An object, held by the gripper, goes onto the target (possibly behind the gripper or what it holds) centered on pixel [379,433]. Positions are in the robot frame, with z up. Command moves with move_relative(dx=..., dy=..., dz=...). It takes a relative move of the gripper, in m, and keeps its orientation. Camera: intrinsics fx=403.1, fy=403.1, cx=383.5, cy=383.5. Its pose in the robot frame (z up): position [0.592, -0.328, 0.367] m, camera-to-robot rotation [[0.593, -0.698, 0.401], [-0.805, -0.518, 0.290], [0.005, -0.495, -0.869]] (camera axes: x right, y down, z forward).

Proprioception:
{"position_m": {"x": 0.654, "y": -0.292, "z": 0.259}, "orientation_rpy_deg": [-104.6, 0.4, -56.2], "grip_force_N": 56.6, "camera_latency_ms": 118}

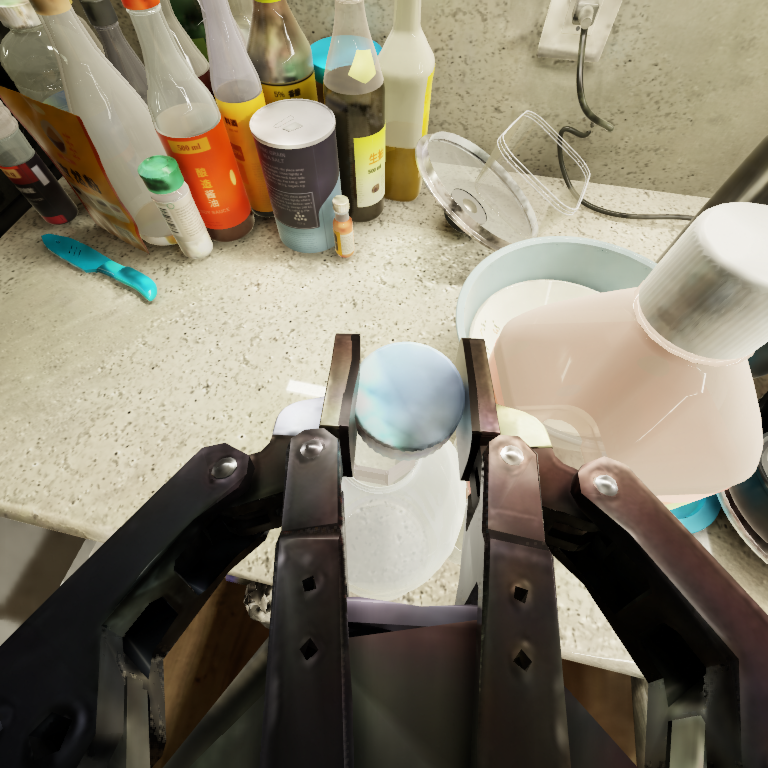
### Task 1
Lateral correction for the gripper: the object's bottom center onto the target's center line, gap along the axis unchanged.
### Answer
move_relative(dx=-0.009, dy=0.003, dz=0.000)
